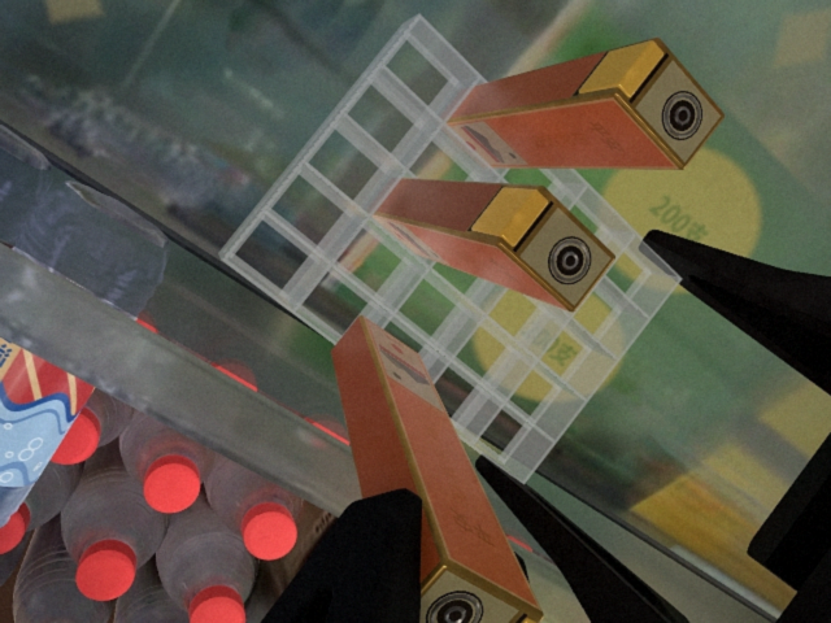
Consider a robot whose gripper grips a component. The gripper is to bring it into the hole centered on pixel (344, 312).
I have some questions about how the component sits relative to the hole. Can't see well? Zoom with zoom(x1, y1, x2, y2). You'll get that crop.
zoom(230, 210, 560, 540)
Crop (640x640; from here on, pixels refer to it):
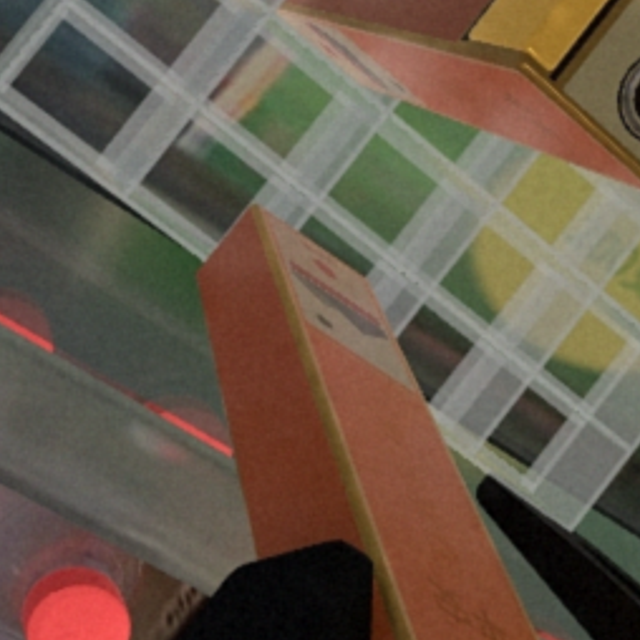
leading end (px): (282, 277)
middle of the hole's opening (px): (223, 199)
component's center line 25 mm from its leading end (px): (318, 380)
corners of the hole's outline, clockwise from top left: (198, 109), (313, 201), (247, 285), (128, 196)
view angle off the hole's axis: 16 degrees
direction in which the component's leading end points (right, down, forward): [-0.19, -0.36, 0.91]
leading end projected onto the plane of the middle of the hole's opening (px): (259, 255)
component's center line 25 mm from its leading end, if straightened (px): (345, 338)
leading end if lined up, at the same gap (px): (244, 218)
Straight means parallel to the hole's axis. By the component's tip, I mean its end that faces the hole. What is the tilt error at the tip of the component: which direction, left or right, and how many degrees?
Right, 6°
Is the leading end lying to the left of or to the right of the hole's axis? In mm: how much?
4.3 mm right
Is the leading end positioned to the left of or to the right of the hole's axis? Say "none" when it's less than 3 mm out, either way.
right
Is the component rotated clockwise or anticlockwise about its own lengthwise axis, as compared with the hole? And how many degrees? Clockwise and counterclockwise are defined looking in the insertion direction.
3 degrees anticlockwise
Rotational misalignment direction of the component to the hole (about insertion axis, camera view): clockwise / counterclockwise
counterclockwise
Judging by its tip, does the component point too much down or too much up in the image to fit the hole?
up
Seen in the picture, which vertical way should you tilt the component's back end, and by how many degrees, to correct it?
Up, 10°
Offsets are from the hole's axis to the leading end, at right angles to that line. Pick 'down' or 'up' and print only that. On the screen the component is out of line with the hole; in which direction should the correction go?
up
